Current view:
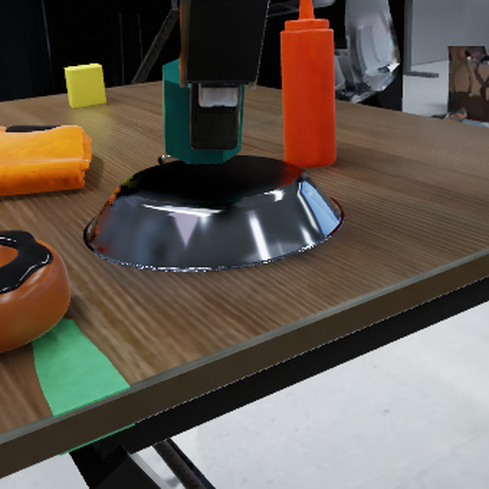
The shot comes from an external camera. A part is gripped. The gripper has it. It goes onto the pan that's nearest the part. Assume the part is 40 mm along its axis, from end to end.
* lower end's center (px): (202, 145)
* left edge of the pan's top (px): (125, 182)
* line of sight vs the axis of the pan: 74 degrees
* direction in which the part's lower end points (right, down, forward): [-0.07, 0.84, 0.54]
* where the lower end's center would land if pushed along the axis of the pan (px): (204, 179)

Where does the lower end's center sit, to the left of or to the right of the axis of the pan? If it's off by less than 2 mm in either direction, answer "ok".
left

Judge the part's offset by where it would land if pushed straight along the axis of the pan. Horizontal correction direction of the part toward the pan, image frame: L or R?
R

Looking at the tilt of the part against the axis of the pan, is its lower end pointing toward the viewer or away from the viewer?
away

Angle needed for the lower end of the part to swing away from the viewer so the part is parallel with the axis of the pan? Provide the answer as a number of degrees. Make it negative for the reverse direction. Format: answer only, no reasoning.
-16

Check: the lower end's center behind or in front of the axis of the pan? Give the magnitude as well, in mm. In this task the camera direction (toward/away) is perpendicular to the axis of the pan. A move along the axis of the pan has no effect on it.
Hard to tell from this view: probably between 13.0 mm in front and 1.0 mm in front. A closer look or another angle would help.
